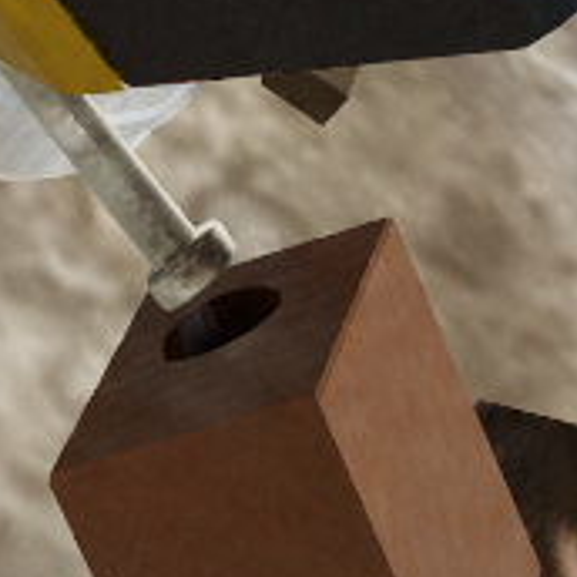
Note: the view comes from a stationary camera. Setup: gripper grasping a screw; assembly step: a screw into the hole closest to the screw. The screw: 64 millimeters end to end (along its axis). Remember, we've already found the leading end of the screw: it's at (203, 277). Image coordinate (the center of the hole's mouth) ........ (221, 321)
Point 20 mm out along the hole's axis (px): (125, 103)
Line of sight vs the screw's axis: 77°
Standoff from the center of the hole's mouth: 4.1 mm
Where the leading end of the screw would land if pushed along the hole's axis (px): (222, 320)

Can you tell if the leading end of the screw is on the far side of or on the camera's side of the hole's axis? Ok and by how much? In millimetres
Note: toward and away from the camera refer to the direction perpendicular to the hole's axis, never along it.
0.1 mm to the camera's side

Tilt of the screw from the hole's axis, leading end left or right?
Right

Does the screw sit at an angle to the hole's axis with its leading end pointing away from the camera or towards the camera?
Towards

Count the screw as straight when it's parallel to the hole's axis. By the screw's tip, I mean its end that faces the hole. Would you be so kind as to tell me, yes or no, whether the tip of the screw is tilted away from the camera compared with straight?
No
